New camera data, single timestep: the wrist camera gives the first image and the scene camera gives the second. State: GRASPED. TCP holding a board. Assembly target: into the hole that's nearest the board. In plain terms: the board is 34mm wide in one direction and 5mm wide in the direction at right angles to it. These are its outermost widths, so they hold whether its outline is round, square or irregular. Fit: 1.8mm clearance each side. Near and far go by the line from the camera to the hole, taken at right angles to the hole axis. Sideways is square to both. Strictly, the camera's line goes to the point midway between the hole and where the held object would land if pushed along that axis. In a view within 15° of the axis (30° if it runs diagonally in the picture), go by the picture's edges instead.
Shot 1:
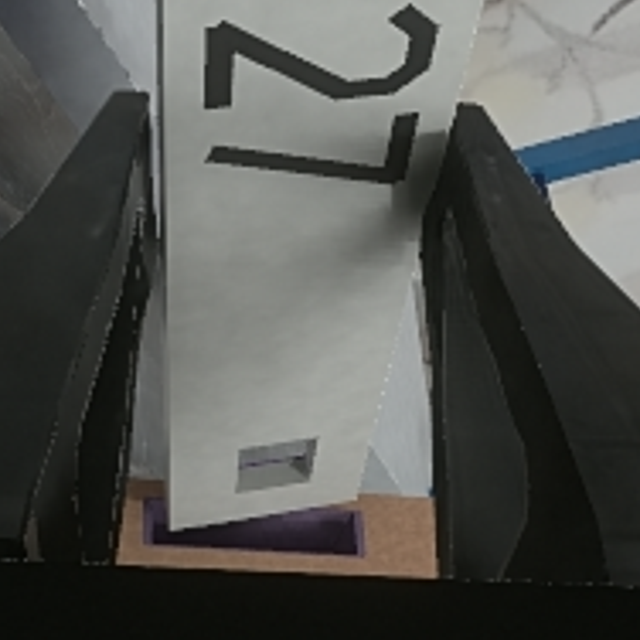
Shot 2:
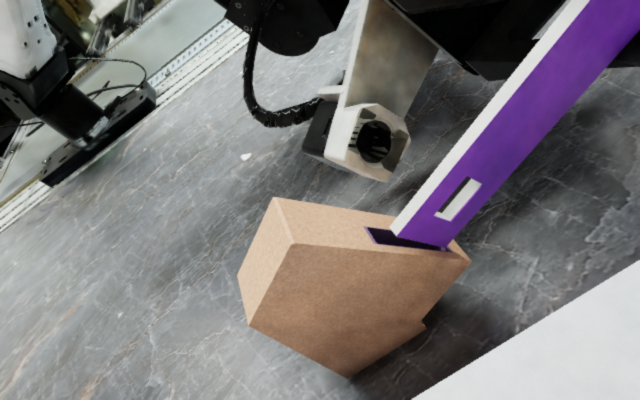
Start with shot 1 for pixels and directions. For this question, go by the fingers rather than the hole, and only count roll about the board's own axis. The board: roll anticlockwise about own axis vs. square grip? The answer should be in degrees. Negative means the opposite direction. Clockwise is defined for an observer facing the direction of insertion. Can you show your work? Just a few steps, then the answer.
Across its leading end, its midline runs from (167, 518) to (353, 488)
Square in the fingers, that would run from (166, 498) to (355, 507)
So it's rolled about 12° anticlockwise
Final answer: 12
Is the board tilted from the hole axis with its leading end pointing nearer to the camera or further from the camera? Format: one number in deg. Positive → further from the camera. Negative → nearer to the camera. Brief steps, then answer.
Leading end at (261, 502)
50 mm back along its center line: (278, 363)
If it were straight, that would be at (334, 350)
The difference has a component of 33.6 px nearer to the camera
At about 5.41 px/mm, that's 33.6 / 5.41 = 6.2 mm
Its tail end leans asin(6.2 / 50) = 7° that way, so its leading end points further from the camera
Final answer: 7
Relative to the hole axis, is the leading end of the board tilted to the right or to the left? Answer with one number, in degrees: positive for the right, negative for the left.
8
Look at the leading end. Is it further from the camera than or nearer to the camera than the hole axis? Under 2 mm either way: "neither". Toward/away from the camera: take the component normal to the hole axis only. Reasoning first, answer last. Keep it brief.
Shot 1: leading end at (261, 502), hole at (255, 527)
Shot 2: leading end at (418, 238), hole at (410, 240)
Let g be the gap along the axis, d the offset away from shot 1's camera, and s the offset to the right in shot 1
s ≈ -1.0 mm
In shot 1 it looks 4.2 mm out along the axis: 0.48 g + 0.88 d = 4.2
In shot 2 it looks 2.2 mm out along the axis: 0.9 g - 0.39 d - 0.19 s = 2.2
Solving: g = 3.5 mm, d = 2.9 mm
Final answer: Further
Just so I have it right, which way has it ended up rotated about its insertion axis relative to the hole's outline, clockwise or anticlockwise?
Anticlockwise
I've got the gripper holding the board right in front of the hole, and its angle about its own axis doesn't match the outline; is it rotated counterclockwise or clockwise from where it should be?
It's rotated 9° counterclockwise from where it should be.
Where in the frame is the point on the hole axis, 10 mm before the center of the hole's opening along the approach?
(268, 501)
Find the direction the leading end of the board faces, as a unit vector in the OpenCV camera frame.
[-0.08, 0.62, 0.78]
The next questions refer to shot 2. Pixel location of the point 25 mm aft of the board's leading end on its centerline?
(464, 185)
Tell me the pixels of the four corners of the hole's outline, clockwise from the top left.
(366, 227), (438, 237), (450, 251), (377, 243)
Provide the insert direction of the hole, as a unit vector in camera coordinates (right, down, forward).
[-0.42, 0.78, 0.47]
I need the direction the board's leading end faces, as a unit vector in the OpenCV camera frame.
[-0.54, 0.77, 0.33]
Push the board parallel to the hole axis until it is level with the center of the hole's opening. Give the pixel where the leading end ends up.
(413, 245)
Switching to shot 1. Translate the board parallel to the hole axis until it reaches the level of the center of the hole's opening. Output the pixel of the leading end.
(257, 511)
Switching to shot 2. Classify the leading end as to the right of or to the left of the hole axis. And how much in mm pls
2.2 mm right
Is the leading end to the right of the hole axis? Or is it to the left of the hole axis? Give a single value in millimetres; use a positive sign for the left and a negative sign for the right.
-2.2
